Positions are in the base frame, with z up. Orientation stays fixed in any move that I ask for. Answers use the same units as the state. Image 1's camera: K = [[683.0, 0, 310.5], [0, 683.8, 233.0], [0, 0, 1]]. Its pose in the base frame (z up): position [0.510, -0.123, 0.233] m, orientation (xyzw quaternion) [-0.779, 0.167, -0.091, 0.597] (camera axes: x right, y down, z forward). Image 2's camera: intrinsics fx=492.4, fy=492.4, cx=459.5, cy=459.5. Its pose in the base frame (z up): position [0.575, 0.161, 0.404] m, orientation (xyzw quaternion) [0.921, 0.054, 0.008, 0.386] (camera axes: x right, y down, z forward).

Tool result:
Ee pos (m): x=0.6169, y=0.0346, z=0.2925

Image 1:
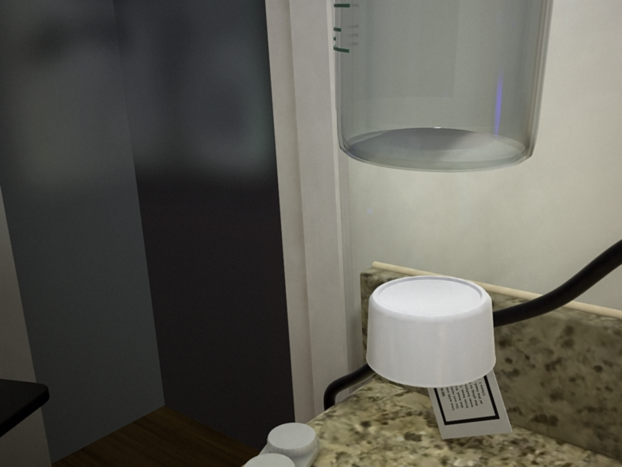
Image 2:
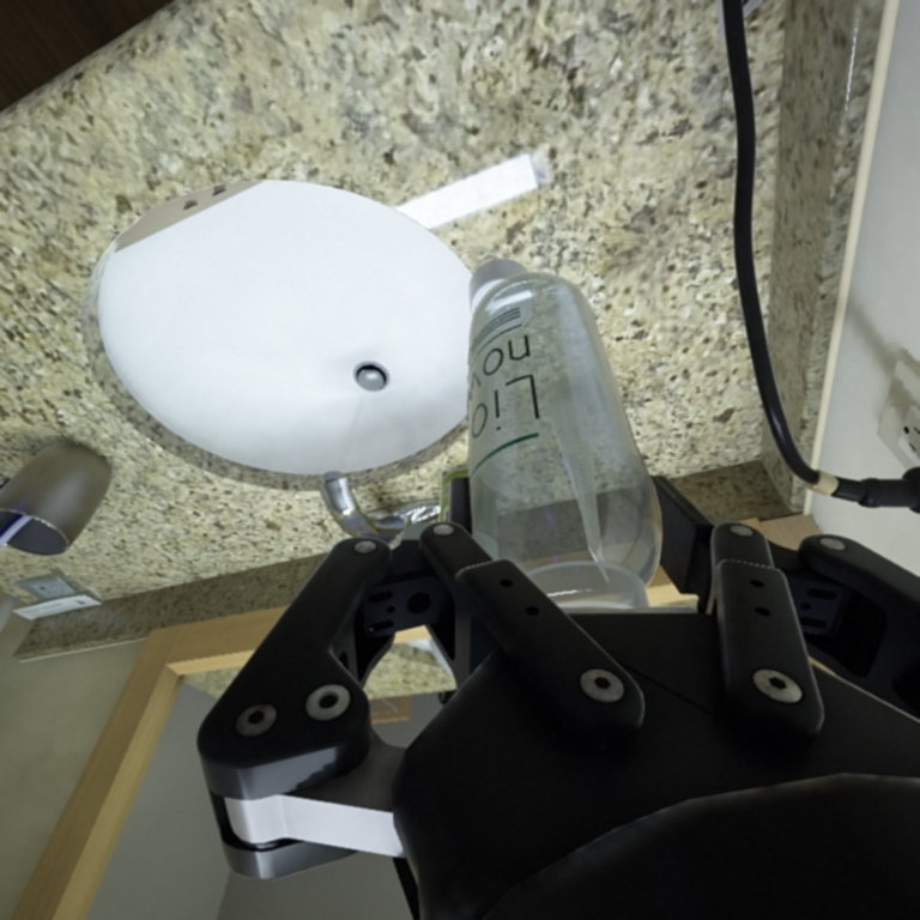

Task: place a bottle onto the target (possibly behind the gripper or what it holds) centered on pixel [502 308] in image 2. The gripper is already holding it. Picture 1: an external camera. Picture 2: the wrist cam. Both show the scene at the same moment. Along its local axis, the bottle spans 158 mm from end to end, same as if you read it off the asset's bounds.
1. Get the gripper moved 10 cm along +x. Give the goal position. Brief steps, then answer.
Now at x=0.6169, y=0.0346, z=0.2925
Move by x=0.1000, y=0.0000, z=0.0000
x: 0.6169 + 0.1000 = 0.7169
y: 0.0346 + 0.0000 = 0.0346
z: 0.2925 + 0.0000 = 0.2925
Answer: x=0.7169, y=0.0346, z=0.2925
